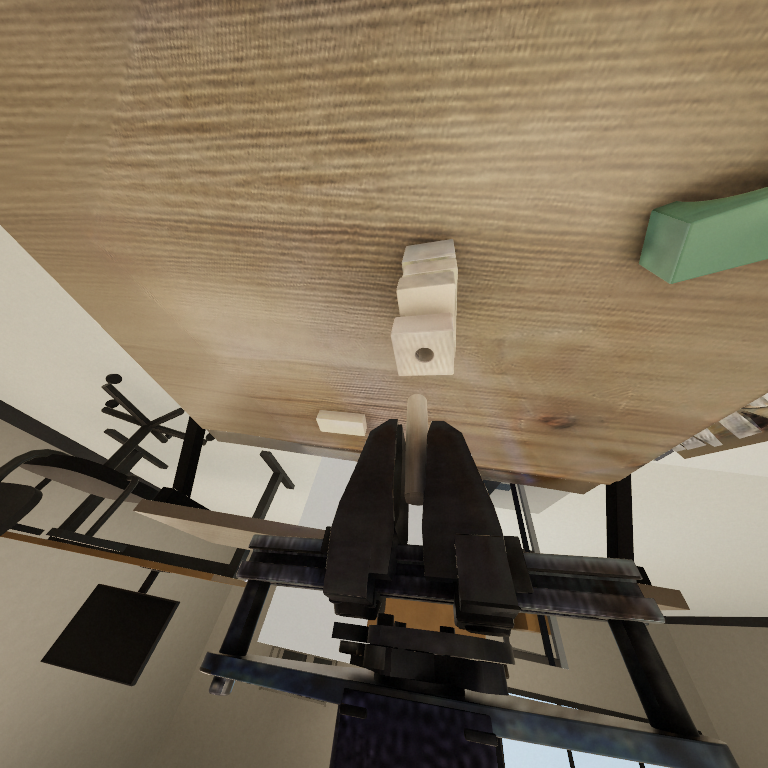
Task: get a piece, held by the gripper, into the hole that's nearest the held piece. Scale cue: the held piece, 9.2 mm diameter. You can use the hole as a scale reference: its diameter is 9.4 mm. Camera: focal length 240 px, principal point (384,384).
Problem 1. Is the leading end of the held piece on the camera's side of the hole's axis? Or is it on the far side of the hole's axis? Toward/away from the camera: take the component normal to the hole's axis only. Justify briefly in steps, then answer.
Leading end at (417,400), hole at (424,355)
Gap along the axis ≈ 23.6 mm
Pushed straight in, it lands at (419,367)
Its miss has a component of 12.5 px away from the camera
Scale that way ≈ 1.42 px/mm
Offset = 12.5 / 1.42 = 8.8 mm
So: far side
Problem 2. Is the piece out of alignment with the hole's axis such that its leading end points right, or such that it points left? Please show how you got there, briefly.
Leading end at (417,400)
30 mm back along its center line: (416,453)
If it were straight, that would be at (413,458)
The difference has a component of 3.6 px right
At about 2.58 px/mm, that's 3.6 / 2.58 = 1.4 mm
Its rear end leans asin(1.4 / 30) = 3° that way, so its leading end points left
So: left
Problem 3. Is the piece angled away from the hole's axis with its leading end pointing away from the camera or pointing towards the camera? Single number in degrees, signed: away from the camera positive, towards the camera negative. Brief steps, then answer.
Leading end at (417,400)
30 mm back along its center line: (416,453)
If it were straight, that would be at (413,458)
The difference has a component of 4.5 px towards the camera
At about 1.23 px/mm, that's 4.5 / 1.23 = 3.7 mm
Its rear end leans asin(3.7 / 30) = 7° that way, so its leading end points away from the camera
So: +7
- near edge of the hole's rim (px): (424,348)
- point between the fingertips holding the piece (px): (416,439)
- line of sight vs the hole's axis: 39 degrees
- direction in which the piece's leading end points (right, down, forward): [0.11, -0.63, 0.77]
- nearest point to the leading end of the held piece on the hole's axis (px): (422,388)
